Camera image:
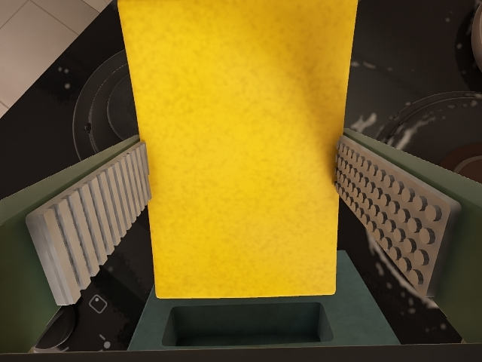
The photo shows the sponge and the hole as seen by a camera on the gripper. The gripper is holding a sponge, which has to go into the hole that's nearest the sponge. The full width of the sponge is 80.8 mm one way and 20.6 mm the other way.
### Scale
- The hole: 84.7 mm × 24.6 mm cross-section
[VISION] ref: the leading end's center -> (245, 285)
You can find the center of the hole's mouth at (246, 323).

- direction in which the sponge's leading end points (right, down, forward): [0.03, 0.97, 0.26]
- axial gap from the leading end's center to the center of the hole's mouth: 27.4 mm
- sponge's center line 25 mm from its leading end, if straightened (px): (243, 240)
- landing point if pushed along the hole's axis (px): (246, 326)
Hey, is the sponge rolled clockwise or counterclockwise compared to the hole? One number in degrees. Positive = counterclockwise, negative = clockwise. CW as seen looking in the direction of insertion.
0
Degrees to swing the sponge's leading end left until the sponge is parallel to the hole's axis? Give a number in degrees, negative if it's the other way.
-1
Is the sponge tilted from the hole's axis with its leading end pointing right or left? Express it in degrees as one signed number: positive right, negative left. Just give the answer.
-1
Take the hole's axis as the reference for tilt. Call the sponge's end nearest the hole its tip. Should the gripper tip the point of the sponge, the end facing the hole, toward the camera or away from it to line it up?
Away from it
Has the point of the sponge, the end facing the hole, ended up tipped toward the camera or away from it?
Toward the camera
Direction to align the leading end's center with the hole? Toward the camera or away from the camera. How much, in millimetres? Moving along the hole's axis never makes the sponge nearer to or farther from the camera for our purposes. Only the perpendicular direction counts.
2.0 mm away
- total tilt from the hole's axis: 7 degrees
